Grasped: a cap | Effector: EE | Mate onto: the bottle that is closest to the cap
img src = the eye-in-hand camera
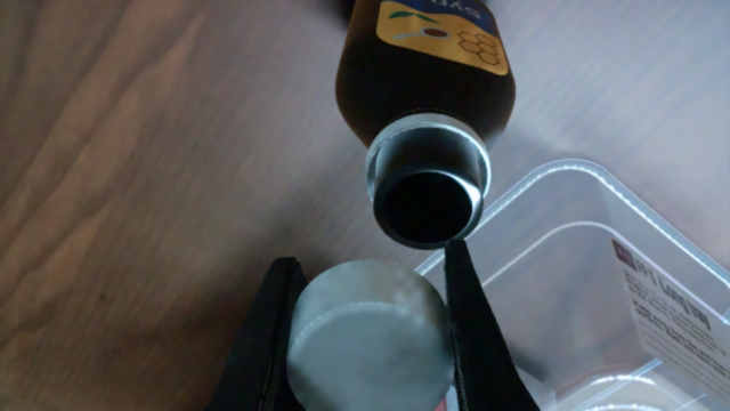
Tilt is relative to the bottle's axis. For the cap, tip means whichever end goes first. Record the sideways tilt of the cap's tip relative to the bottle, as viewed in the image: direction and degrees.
Left, 3.1°

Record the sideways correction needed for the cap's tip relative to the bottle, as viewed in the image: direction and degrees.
Right, 3.1°

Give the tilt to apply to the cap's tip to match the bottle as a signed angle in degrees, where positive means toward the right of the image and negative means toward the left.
+3.1°

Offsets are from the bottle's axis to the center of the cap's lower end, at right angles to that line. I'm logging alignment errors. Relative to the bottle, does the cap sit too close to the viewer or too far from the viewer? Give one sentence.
It sits too far from the viewer.

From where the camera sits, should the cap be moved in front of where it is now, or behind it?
in front

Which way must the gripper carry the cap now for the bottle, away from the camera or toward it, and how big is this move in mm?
Toward the camera, 7.7 mm.

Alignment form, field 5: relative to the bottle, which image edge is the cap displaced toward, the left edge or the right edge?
Left edge

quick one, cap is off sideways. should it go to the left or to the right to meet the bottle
to the right

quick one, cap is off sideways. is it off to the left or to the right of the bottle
to the left

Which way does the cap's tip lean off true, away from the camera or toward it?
Away

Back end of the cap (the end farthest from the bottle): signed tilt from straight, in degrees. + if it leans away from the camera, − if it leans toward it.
-10.3°
